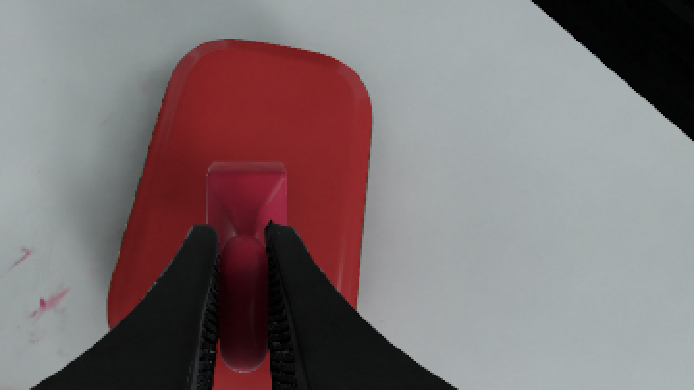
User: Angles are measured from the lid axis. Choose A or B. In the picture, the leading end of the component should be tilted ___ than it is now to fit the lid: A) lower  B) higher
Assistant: A
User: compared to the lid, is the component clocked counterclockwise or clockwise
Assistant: counterclockwise
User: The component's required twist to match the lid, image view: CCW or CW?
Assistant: CW
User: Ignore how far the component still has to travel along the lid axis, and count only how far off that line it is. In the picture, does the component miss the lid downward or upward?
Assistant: It misses downward in the picture.
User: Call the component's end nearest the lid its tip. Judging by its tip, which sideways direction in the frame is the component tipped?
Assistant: Right
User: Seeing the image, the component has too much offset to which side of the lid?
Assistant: The left
